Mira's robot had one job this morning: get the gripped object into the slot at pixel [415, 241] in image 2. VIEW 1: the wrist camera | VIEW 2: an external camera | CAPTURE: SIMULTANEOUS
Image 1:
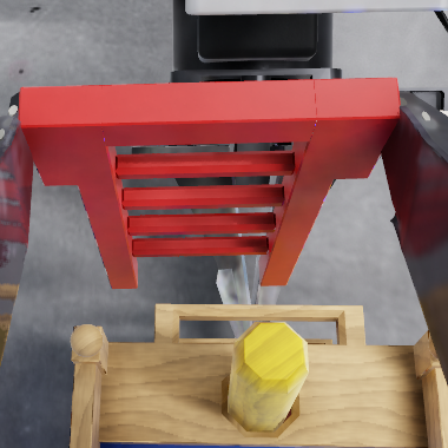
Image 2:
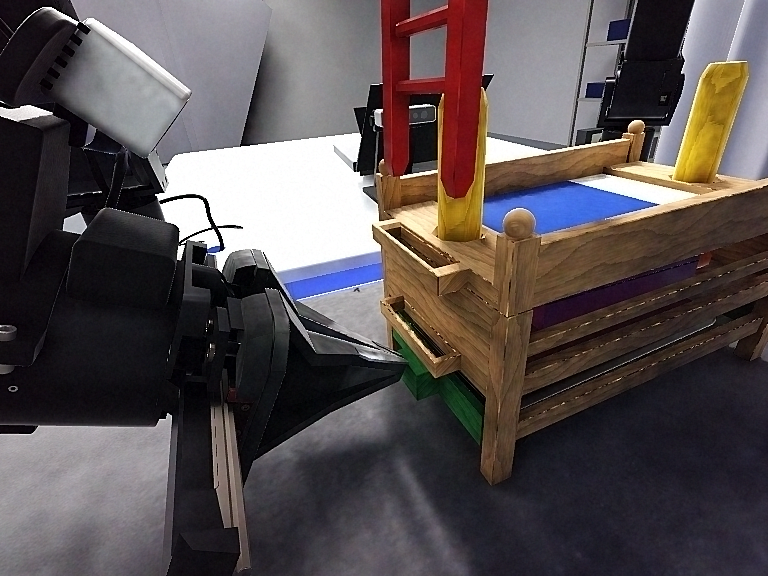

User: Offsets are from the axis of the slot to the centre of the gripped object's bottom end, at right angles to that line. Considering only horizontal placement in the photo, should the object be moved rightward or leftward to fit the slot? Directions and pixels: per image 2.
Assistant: It should be moved leftward.

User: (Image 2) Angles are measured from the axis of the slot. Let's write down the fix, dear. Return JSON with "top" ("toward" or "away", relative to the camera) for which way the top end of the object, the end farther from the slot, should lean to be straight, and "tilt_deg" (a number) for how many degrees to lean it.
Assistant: {"top": "toward", "tilt_deg": 3}

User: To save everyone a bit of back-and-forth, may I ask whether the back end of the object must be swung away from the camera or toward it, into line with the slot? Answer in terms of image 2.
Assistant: Toward

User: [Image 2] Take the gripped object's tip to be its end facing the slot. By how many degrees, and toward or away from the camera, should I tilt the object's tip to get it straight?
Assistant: 3 degrees, away from the camera.

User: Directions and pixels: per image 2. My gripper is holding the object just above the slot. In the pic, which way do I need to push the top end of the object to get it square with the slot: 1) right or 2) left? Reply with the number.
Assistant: 2

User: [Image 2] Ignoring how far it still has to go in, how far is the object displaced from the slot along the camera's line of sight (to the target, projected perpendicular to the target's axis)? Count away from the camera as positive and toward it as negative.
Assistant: -18.2 mm
